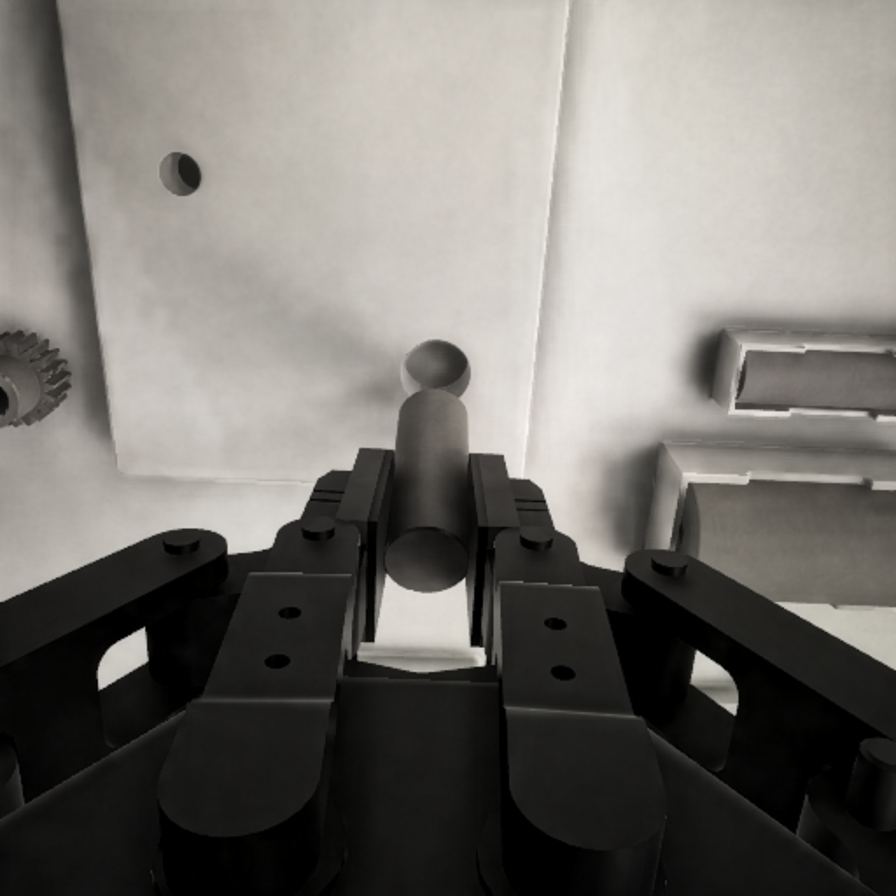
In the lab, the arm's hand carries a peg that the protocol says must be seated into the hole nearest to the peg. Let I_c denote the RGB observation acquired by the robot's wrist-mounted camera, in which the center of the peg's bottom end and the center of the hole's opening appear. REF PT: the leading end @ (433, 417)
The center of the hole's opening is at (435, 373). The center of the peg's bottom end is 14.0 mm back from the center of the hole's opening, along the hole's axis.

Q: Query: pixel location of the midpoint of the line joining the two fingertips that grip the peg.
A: (428, 510)
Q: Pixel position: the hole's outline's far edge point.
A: (434, 406)
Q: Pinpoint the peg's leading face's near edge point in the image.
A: (434, 387)
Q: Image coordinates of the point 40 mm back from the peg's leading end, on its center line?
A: (428, 529)
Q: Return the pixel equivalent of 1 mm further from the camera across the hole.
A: 3.9
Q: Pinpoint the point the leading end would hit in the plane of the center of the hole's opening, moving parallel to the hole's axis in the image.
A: (433, 397)
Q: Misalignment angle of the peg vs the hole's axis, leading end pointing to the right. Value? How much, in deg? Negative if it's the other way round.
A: 1
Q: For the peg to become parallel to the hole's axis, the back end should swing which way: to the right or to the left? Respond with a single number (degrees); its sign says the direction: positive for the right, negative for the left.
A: 1
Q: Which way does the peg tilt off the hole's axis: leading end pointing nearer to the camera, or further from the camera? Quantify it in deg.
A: Nearer, 11 degrees
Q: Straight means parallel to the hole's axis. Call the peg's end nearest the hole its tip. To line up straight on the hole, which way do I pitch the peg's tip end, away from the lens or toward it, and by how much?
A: Away from the lens, 11°
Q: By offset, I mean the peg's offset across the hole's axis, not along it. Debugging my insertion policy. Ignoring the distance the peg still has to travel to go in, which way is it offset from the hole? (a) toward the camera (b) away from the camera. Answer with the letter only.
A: b
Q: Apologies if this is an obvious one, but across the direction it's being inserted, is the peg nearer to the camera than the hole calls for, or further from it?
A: further
